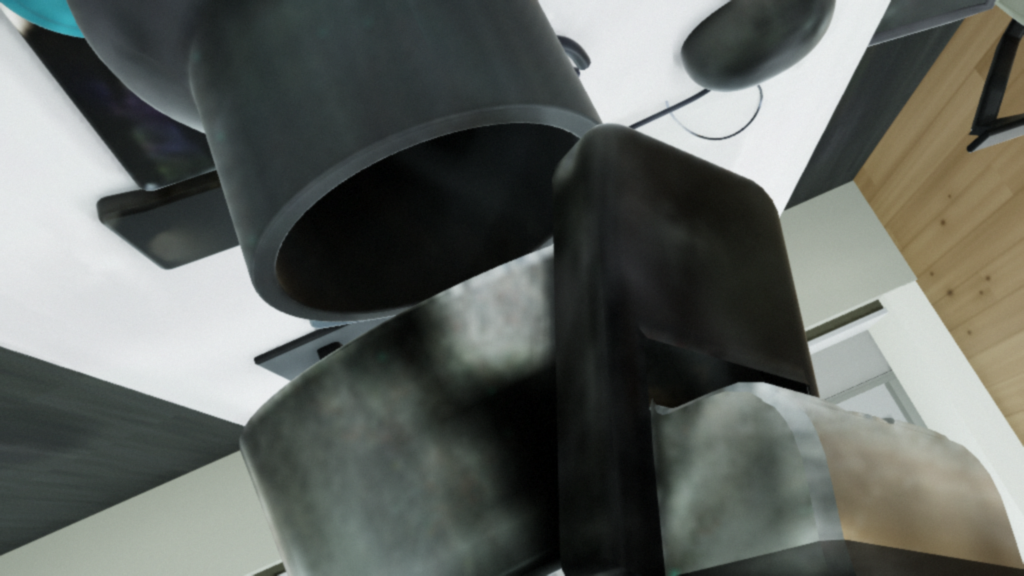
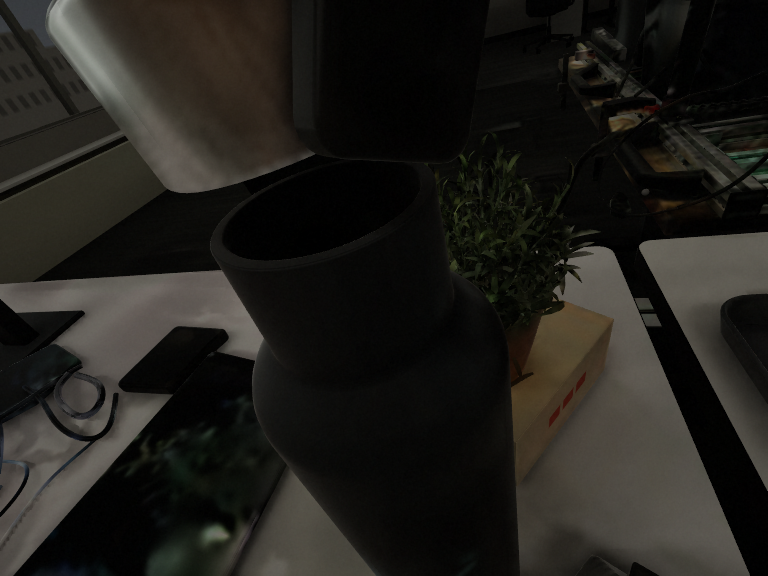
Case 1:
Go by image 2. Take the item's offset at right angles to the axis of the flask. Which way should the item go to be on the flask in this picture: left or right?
left
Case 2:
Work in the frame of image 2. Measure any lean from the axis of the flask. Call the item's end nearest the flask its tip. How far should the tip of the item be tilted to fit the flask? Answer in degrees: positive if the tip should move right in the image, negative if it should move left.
-7°
